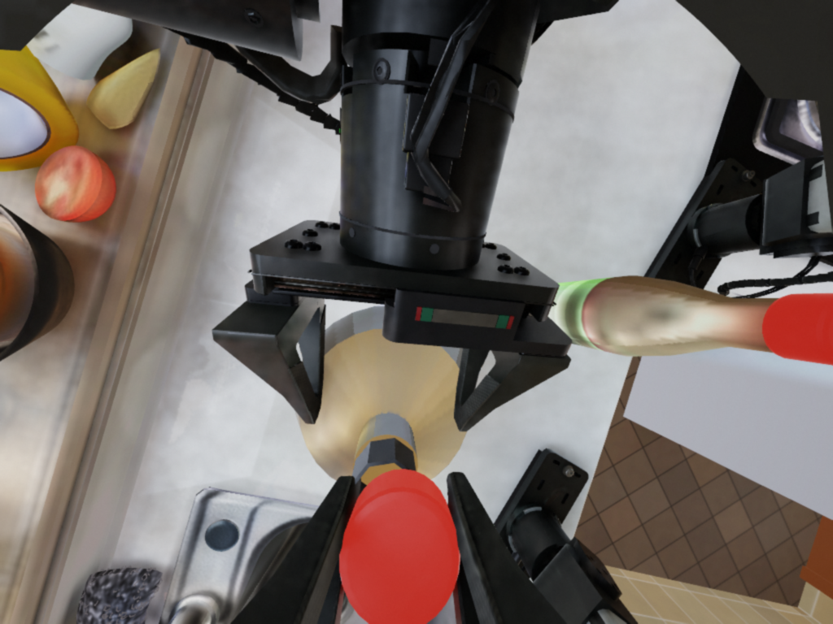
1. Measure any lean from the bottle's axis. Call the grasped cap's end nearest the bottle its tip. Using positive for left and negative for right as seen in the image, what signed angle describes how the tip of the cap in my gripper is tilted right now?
-3°

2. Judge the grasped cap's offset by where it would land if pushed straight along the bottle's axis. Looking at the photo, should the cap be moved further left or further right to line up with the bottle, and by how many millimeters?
Further left, 5.4 mm

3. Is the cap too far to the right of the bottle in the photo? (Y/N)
Y

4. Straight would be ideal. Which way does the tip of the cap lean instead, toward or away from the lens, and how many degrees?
Away from the lens, 16°
